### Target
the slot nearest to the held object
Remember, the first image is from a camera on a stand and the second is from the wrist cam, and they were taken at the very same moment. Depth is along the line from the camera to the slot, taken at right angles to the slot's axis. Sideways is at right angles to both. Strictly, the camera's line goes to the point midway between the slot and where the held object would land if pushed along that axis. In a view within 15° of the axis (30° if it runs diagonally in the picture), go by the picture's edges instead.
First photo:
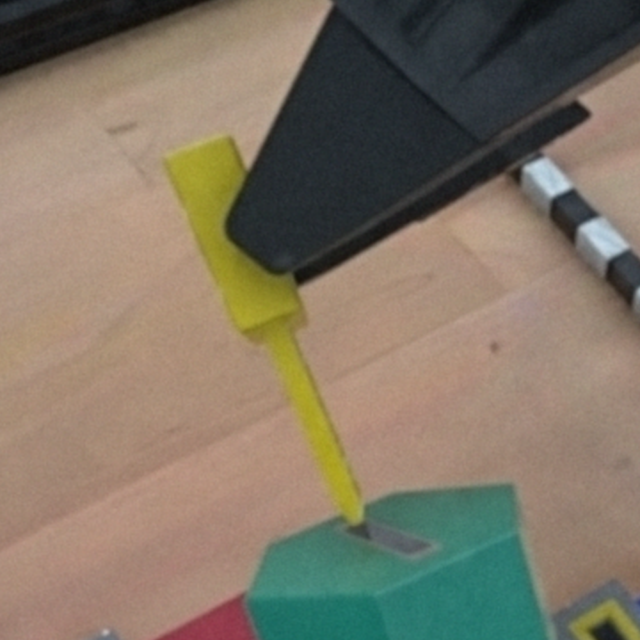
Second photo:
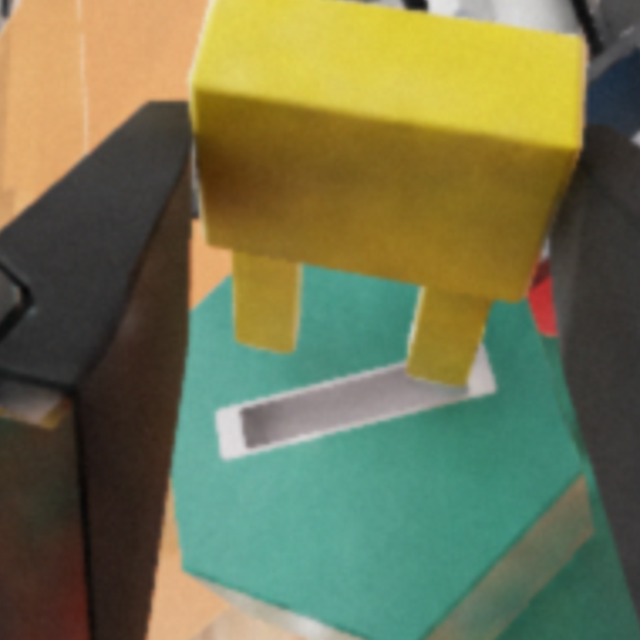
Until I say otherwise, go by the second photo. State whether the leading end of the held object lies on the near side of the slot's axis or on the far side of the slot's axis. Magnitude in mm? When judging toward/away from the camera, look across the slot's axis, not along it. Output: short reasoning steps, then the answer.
The second photo: leading end at (350, 360), slot at (352, 401)
The first photo: leading end at (358, 519), slot at (385, 537)
Let g be the gap along the axis, d the offset away from the second photo's camera, and s the offset to the right in the second photo
s ≈ 2.1 mm
In the second photo it looks 3.8 mm out along the axis: 0.33 g + 0.94 d - 0.02 s = 3.8
In the first photo it looks 4.1 mm out along the axis: 0.96 g - 0.19 d + 0.23 s = 4.1
Solving: g = 4.3 mm, d = 2.6 mm
Answer: far side, 2.6 mm

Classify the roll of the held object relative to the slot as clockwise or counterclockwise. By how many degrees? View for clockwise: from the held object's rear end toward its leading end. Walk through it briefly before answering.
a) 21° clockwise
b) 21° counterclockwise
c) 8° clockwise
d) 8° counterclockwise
Across its leading end, its midline runs from (245, 339) to (457, 381)
Matched to the slot, that would run from (244, 377) to (454, 343)
So it's rolled about 21° clockwise
Answer: a

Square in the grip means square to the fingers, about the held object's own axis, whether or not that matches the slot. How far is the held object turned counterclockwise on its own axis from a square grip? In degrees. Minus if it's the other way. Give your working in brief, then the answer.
Across its leading end, its midline runs from (245, 339) to (457, 381)
Square in the fingers, that would run from (243, 357) to (457, 363)
So it's rolled about 10° clockwise
Answer: -10

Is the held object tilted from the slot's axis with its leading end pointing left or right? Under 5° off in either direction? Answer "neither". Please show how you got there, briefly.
Leading end at (350, 360)
50 mm back along its center line: (379, 130)
If it were straight, that would be at (238, 164)
The difference has a component of 137.4 px right
At about 11.88 px/mm, that's 137.4 / 11.88 = 11.6 mm
Its rear end leans asin(11.6 / 50) = 13° that way, so its leading end points left
Answer: left
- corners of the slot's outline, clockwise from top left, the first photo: (340, 530), (364, 520), (434, 544), (408, 556)
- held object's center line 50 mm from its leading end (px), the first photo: (234, 229)
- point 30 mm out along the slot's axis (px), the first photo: (330, 365)
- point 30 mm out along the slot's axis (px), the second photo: (295, 307)
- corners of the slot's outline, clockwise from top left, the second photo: (238, 409), (459, 352), (471, 393), (245, 450)
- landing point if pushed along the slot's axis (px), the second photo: (356, 372)
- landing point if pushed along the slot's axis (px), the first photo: (366, 543)
